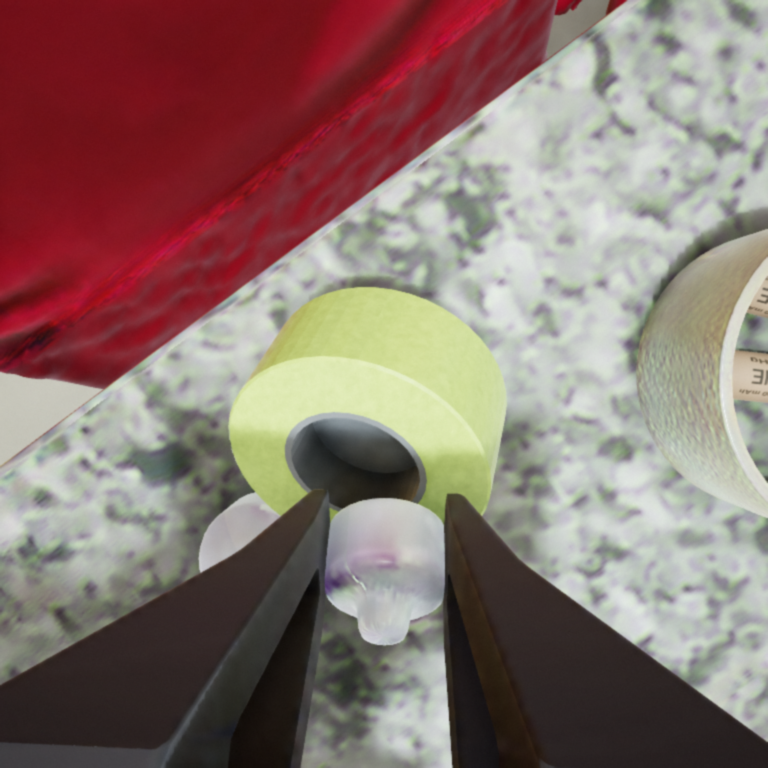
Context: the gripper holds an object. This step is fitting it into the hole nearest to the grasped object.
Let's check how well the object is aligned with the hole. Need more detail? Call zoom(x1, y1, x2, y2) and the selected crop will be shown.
zoom(240, 270, 620, 650)
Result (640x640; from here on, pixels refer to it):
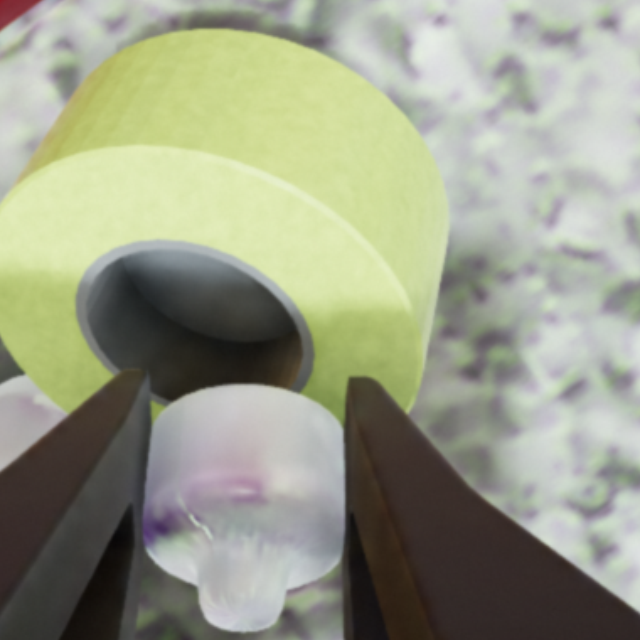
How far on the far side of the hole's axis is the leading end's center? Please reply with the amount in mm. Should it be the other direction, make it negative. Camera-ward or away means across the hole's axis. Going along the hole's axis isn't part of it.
0.5
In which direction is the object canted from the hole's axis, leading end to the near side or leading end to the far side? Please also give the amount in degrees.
near side, 1°
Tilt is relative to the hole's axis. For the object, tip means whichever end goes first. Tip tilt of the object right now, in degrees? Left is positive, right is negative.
+13°
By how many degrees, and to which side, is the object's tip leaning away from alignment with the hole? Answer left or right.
13 degrees, left
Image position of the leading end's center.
(248, 441)
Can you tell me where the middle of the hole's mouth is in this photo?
(192, 334)
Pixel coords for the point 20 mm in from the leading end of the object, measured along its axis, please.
(241, 608)
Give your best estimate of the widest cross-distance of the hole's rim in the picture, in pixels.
225 px
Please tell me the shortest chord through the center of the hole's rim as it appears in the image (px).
149 px
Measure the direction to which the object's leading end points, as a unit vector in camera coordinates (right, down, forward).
[0.04, -0.69, 0.73]
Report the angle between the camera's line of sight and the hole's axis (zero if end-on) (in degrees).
49°
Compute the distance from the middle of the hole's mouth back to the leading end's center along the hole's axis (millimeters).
11.6 mm
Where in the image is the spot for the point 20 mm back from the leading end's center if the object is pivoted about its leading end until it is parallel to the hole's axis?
(198, 595)
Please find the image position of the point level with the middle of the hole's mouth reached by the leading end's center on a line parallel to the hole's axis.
(272, 367)
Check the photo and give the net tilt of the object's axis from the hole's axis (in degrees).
13°
